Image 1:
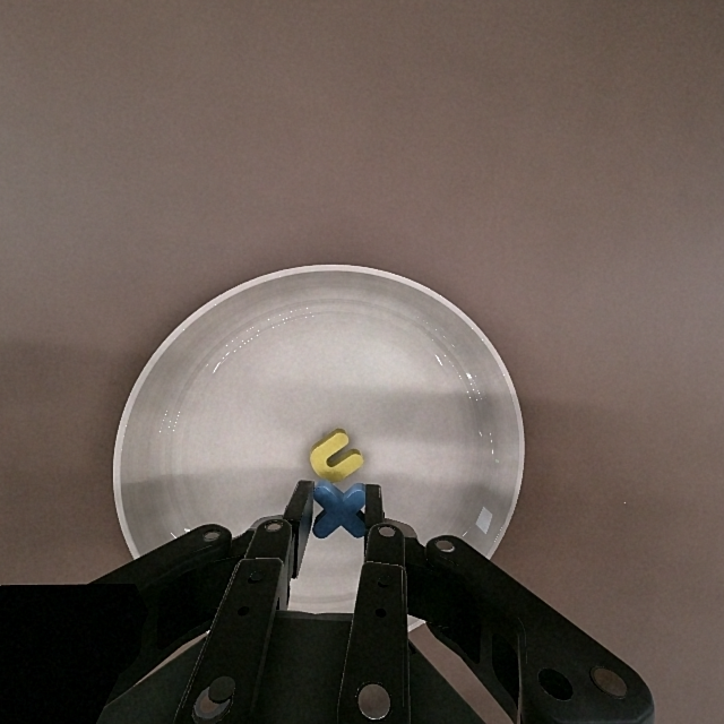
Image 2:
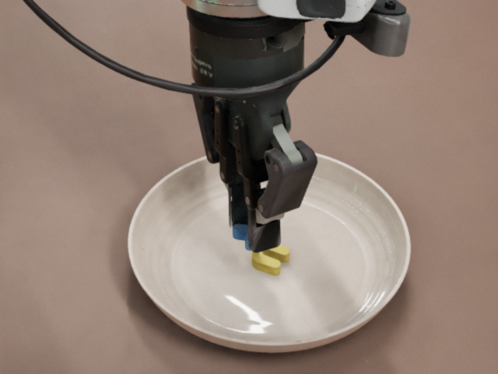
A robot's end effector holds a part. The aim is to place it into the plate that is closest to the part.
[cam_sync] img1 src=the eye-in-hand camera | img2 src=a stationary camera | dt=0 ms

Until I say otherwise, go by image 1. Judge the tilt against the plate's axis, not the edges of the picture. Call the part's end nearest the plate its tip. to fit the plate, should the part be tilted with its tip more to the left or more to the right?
left
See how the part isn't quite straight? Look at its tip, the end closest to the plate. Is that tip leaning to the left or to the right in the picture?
Right
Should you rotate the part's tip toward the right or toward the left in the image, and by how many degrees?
Toward the left, 10°
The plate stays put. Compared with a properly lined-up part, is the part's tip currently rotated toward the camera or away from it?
The tip is rotated 4° away from the camera.
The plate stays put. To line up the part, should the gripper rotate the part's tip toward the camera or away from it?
Rotate the tip 4° toward the camera.
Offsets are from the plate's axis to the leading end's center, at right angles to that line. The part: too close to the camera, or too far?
Too far
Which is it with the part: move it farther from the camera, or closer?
Move it closer to the camera, 12 mm.
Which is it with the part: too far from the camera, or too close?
Too far from the camera, 12 mm.
